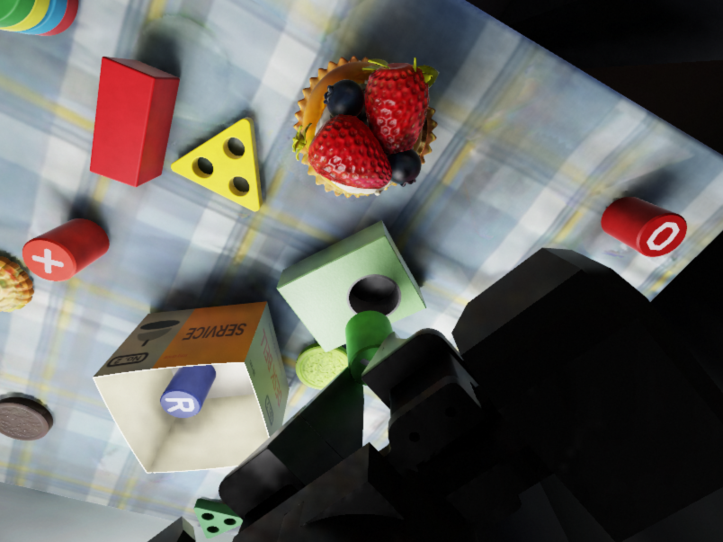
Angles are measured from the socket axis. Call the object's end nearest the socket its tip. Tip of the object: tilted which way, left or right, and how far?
4° to the left

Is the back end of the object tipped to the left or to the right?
right

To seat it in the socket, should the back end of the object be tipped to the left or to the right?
left

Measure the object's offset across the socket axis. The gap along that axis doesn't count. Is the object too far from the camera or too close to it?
Too far from the camera, by 10 mm.

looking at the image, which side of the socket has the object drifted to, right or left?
left

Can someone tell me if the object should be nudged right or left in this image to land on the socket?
It should be nudged right.
